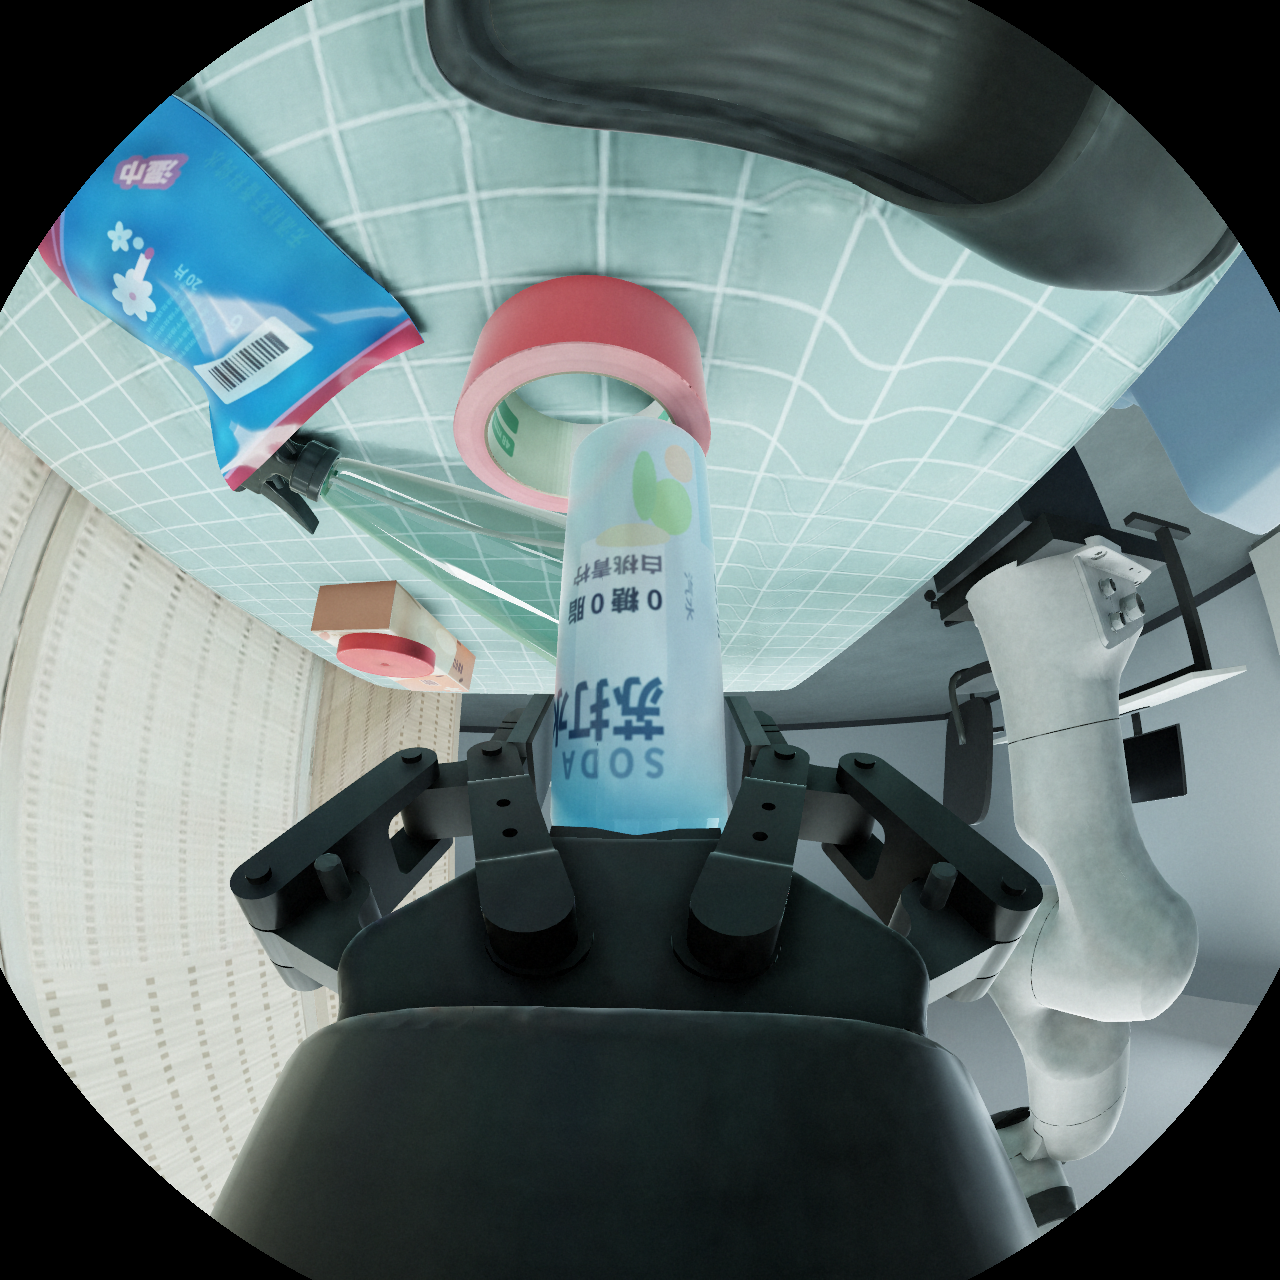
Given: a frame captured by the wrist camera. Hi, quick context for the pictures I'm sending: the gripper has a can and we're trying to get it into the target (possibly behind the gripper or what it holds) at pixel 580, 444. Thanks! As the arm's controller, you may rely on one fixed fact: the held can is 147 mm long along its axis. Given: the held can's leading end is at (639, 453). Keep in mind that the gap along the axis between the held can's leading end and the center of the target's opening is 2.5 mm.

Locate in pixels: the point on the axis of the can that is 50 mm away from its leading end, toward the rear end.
(639, 563)

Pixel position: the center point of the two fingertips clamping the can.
(639, 728)

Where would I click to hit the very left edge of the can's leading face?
(583, 451)

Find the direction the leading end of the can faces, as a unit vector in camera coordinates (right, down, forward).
[0.00, -0.94, 0.35]

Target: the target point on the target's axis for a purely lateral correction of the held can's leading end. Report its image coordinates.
(580, 449)

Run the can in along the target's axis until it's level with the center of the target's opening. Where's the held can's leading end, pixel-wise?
(639, 448)

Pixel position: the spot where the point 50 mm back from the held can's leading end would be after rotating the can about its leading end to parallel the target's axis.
(640, 564)

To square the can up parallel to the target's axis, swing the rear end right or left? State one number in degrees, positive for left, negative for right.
-1

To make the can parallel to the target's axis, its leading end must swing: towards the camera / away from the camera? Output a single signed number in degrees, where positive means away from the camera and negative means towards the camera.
-1

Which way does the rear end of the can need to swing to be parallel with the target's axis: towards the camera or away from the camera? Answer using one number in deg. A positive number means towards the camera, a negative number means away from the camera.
-1

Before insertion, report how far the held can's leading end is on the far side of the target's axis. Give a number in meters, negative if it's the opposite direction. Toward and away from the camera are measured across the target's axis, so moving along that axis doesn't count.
0.002
